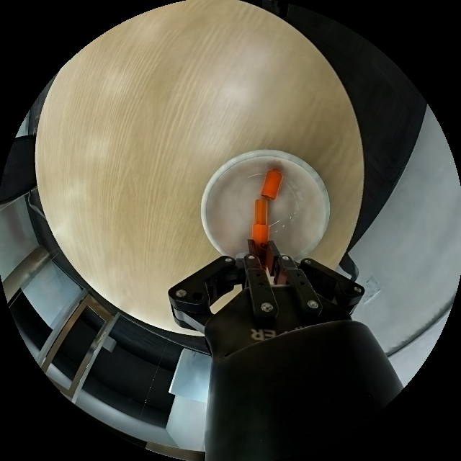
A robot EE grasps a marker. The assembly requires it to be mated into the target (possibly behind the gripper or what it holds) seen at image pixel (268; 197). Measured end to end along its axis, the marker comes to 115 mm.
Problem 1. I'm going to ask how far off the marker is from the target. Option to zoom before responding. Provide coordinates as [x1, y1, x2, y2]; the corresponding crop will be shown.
[200, 160, 300, 260]
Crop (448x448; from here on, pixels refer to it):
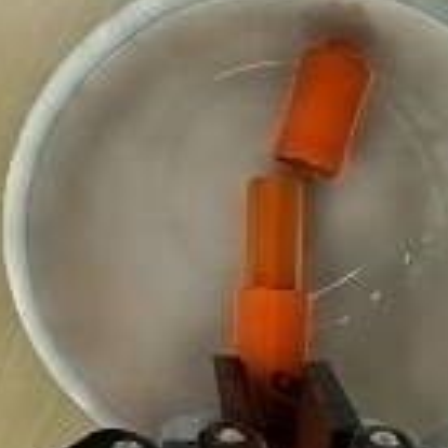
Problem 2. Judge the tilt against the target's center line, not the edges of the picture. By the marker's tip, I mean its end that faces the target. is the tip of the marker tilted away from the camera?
yes
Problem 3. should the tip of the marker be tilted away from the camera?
no
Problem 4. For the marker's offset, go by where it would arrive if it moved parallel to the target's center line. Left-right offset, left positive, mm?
5.8 mm
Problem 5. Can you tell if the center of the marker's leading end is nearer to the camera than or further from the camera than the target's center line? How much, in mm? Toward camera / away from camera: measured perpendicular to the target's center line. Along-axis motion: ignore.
Hard to tell from this view: somewhere between 5.0 mm nearer and 13.0 mm further. I'd look again from closer, or from another side.
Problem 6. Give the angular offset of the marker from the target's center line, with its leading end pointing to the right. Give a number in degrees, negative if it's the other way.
-16
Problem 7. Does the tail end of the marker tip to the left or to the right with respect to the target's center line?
Right
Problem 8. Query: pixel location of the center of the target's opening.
[305, 166]
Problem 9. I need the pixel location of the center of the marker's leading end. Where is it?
[275, 182]
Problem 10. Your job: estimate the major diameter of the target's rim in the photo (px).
62 px
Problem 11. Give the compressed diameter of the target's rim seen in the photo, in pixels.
11 px
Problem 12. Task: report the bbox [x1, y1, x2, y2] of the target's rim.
[276, 155, 335, 177]
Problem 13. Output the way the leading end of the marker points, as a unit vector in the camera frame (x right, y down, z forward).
[0.06, -1.00, 0.06]
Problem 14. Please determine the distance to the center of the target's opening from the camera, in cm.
17.7 cm
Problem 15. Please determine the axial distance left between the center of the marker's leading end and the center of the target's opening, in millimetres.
5.6 mm
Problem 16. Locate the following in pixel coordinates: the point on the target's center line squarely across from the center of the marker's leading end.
[299, 188]
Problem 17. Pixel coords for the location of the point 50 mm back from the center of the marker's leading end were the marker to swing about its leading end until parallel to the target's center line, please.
[212, 377]
